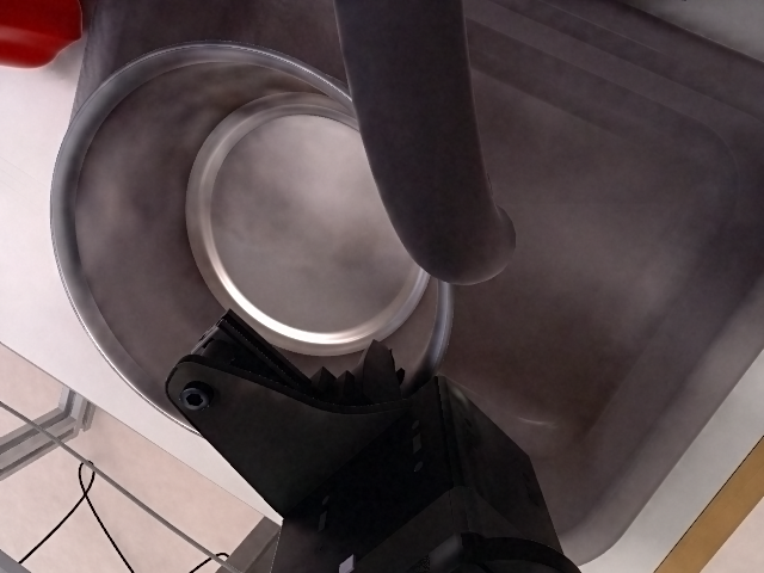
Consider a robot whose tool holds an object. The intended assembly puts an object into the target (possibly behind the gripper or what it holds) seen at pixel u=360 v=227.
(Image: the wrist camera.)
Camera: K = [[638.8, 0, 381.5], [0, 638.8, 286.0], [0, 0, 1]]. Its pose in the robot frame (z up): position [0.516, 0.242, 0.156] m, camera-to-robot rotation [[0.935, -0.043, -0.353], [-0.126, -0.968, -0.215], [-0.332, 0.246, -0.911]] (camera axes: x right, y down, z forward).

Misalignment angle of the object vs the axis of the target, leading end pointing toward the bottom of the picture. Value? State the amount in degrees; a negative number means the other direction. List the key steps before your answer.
Leading end at [309, 228]
50 mm back along its center line: [234, 271]
If it were straight, that would be at [227, 259]
The difference has a component of 12.9 px toward the bottom of the picture
At about 3.81 px/mm, that's 12.9 / 3.81 = 3.4 mm
Its tail end leans asin(3.4 / 50) = 4° that way, so its leading end points toward the top of the picture
So: -4
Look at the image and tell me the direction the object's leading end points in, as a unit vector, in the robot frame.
[-0.03, 0.06, -1.00]
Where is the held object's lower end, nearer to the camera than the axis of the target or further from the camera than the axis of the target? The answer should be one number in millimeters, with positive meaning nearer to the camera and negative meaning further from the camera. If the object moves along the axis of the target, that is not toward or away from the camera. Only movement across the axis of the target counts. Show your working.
Leading end at [309, 228], target at [360, 227]
Gap along the axis ≈ 3.5 mm
Pushed straight in, it lands at [314, 227]
Its miss has a component of 42.6 px further from the camera
Scale that way ≈ 2.69 px/mm
Offset = 42.6 / 2.69 = 15.8 mm
So: -15.8
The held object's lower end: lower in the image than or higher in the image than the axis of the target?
higher
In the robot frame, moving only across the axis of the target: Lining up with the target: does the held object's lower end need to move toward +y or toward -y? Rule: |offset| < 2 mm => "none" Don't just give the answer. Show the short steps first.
Move toward the bottom of the picture ≈ 5.8 mm, along [0.27, -0.96, 0.00]
Move further from the camera ≈ -15.8 mm, along [-0.96, -0.27, 0.00]
y: 5.8 × -0.96 + -15.8 × -0.27 = -1.3 mm
So: none
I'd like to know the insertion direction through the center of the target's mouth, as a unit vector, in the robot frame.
[0.00, 0.00, -1.00]
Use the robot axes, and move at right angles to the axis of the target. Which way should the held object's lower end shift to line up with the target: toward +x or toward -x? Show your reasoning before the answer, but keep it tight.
Move toward the bottom of the picture ≈ 5.8 mm, along [0.27, -0.96, 0.00]
Move further from the camera ≈ -15.8 mm, along [-0.96, -0.27, 0.00]
x: 5.8 × 0.27 + -15.8 × -0.96 = 16.7 mm
So: +x
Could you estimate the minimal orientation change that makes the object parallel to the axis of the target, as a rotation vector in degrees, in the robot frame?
[-4, -2, 0]
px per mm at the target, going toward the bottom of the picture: 3.0
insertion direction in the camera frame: [0.33, -0.25, 0.91]
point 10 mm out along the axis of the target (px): [349, 232]
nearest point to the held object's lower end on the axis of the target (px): [356, 229]
